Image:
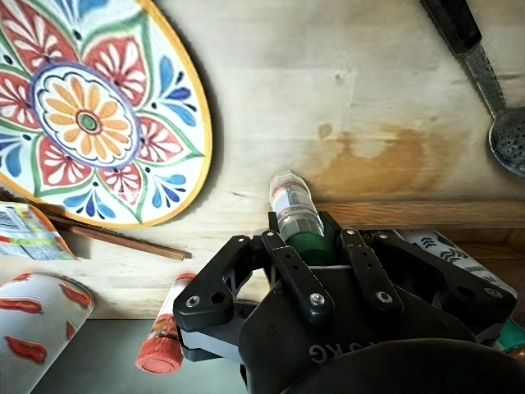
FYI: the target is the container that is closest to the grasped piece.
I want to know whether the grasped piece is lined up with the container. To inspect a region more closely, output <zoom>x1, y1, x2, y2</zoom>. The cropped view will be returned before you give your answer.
<zoom>260, 210, 360, 310</zoom>
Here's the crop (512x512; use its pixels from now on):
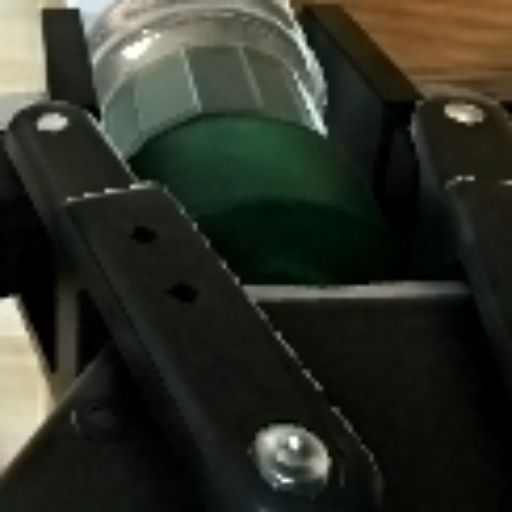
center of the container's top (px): (223, 192)
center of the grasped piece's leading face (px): (229, 218)
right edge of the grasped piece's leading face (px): (366, 188)
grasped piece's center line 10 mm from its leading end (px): (244, 274)
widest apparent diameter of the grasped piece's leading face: 275 px
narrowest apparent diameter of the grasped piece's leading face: 192 px
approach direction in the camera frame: [-0.01, -0.48, 0.87]
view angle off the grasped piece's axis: 48.0°
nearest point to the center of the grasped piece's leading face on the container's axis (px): (227, 207)
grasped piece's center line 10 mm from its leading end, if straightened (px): (245, 273)
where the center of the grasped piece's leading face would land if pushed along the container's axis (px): (225, 204)
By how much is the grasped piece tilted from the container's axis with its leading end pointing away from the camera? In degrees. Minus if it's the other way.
-0.7
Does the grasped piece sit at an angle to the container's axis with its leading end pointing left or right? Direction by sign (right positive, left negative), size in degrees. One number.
0.6
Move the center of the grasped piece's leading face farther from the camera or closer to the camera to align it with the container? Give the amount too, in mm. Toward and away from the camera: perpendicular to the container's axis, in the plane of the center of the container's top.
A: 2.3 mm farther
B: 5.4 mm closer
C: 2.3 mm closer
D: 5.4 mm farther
C
